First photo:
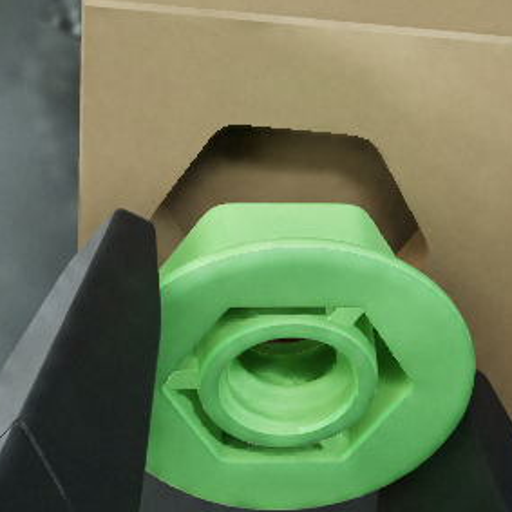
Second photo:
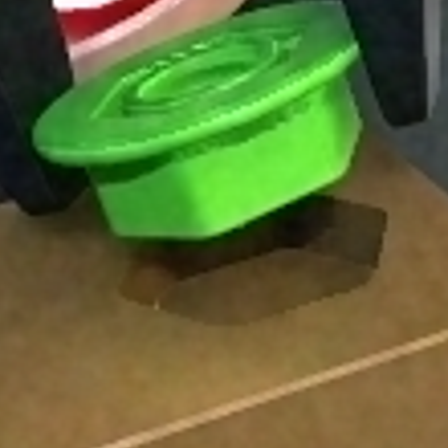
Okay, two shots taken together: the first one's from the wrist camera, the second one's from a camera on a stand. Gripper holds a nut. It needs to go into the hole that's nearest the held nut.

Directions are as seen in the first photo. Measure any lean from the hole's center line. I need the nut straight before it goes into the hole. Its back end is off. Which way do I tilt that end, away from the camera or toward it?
Toward the camera.

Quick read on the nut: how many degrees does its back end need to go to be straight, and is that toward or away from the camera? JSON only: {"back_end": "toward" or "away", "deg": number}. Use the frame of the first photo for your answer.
{"back_end": "toward", "deg": 7.9}

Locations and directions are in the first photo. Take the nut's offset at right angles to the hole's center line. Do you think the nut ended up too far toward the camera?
No

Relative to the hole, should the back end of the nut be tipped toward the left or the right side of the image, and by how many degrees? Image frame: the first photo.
Toward the left side, 8.5 degrees
